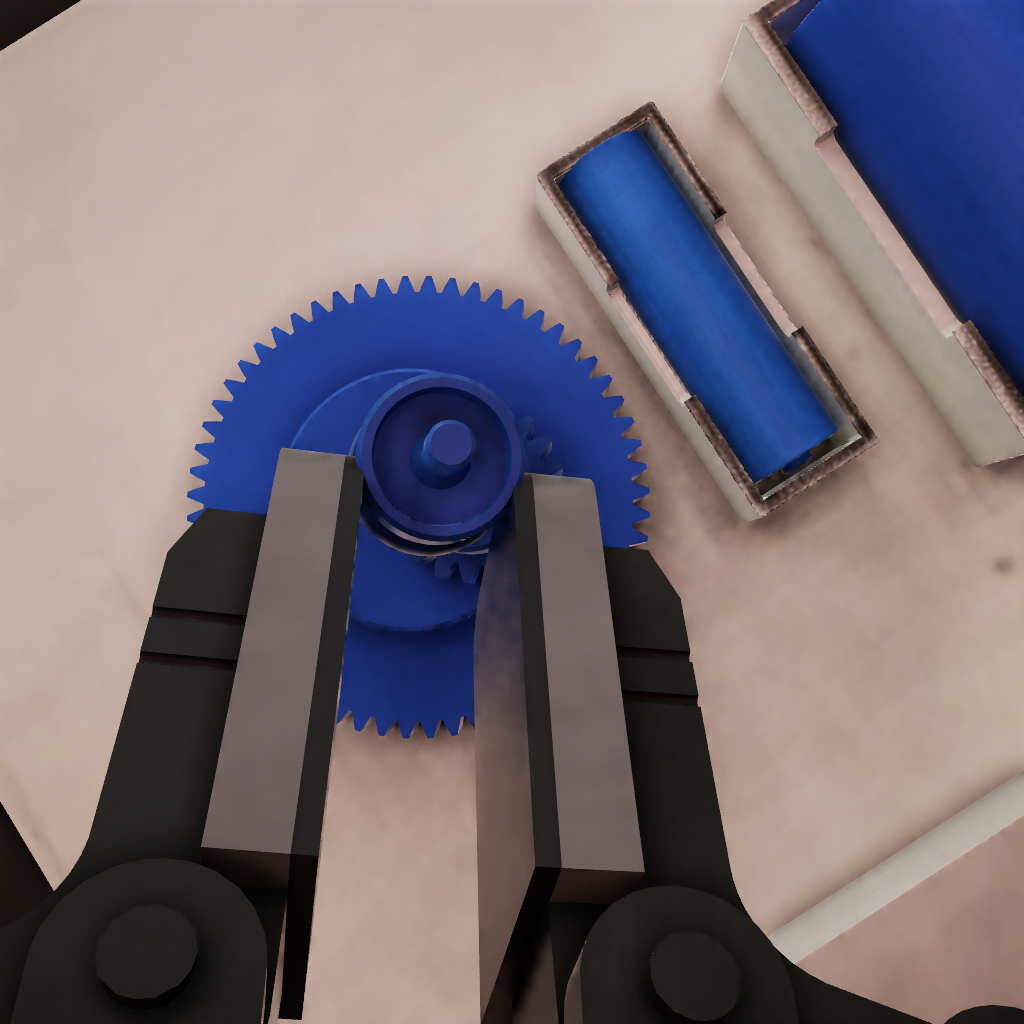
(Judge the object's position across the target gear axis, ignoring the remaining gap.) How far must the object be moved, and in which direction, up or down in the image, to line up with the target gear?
1.5 mm up

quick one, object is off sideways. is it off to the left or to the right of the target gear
to the left

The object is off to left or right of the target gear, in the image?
Left

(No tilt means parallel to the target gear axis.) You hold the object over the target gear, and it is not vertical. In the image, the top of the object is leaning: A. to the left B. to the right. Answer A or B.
B

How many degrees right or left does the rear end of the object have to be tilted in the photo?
10° left.

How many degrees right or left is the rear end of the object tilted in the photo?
10° right.
